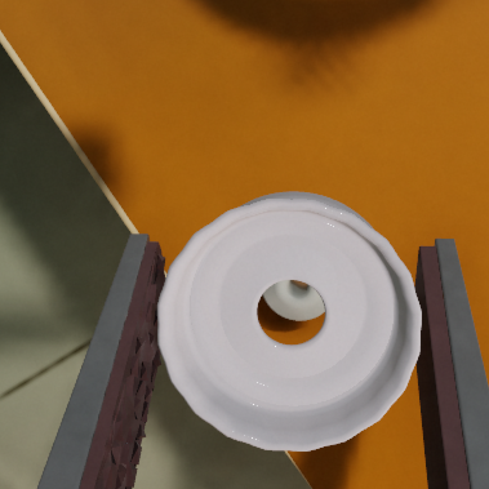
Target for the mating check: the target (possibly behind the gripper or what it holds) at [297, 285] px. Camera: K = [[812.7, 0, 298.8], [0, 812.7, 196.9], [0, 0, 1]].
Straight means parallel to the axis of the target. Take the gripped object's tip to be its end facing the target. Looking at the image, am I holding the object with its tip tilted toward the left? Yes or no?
Yes

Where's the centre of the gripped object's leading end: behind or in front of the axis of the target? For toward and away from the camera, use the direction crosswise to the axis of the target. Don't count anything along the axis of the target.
in front

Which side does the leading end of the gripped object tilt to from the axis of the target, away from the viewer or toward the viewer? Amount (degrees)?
away, 2°

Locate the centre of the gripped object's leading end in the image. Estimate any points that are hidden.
[294, 291]

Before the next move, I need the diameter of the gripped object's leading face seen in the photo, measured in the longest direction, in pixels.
203 px

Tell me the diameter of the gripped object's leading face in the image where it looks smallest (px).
194 px

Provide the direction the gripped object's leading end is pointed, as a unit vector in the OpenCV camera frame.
[0.04, -0.18, 0.98]

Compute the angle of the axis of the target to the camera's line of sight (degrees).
19°

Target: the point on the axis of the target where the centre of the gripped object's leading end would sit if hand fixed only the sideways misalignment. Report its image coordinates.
[291, 301]

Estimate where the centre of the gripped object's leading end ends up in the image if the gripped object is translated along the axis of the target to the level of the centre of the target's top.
[300, 275]

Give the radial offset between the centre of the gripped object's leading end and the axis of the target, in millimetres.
2 mm
